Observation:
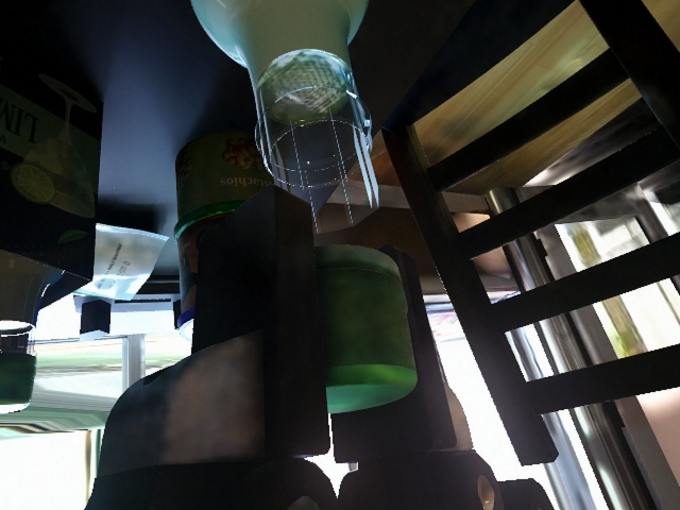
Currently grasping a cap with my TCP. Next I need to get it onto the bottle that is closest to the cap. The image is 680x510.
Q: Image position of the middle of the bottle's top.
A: [330, 209]
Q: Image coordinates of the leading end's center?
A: [327, 281]
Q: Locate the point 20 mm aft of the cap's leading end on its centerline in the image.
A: [340, 396]
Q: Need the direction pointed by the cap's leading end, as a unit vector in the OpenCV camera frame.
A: [-0.11, -0.86, 0.49]
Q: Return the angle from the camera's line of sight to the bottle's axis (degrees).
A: 60 deg
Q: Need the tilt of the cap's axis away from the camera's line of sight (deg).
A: 64 deg
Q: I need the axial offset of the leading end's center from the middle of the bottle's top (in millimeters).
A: 15.5 mm
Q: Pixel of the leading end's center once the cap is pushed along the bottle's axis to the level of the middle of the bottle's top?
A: [312, 207]
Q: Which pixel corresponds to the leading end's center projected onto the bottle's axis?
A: [346, 281]
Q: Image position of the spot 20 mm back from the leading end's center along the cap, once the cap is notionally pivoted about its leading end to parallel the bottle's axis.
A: [350, 397]
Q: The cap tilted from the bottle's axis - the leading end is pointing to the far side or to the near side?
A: far side
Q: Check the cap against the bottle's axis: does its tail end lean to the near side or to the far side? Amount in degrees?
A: near side, 6 deg
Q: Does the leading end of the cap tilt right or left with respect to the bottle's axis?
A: right
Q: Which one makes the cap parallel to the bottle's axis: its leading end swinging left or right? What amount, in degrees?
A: left, 4 deg
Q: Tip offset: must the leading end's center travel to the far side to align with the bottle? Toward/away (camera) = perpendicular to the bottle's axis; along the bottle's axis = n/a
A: yes
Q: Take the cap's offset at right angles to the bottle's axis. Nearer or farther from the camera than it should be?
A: nearer
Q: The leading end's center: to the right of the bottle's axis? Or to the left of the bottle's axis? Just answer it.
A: left
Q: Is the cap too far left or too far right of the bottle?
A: left
